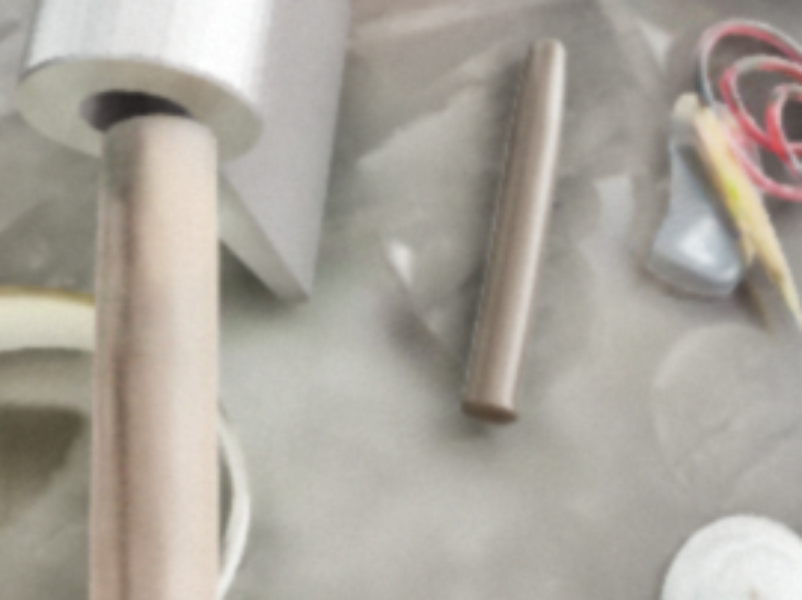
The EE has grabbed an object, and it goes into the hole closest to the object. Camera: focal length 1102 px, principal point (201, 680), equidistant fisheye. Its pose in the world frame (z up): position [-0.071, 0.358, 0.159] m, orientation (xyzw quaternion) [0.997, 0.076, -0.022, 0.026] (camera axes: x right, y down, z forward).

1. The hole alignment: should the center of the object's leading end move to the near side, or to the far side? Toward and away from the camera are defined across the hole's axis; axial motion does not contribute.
far side
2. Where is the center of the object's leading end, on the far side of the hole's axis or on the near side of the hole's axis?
near side
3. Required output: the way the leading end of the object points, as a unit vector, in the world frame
[-0.15, 0.98, -0.10]
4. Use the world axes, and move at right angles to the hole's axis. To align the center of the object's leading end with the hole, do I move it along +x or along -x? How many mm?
-x, 3.0 mm
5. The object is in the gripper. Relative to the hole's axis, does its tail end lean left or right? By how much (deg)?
right, 8°
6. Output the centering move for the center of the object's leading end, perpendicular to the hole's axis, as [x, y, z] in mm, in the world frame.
[-3.0, 0.0, -2.7]
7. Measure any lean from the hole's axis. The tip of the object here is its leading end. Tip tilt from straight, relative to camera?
7° away from the camera.
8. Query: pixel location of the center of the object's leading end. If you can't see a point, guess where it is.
(158, 144)
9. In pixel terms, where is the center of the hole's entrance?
(137, 118)
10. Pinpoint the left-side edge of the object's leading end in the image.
(99, 141)
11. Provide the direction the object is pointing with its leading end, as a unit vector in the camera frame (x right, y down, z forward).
[0.00, -1.00, 0.05]
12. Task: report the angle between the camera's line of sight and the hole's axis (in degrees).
65°
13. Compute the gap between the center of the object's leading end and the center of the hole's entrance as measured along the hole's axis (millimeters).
4.0 mm
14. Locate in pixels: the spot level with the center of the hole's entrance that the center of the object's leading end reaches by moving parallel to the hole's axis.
(165, 108)
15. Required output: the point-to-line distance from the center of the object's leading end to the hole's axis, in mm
4.0 mm
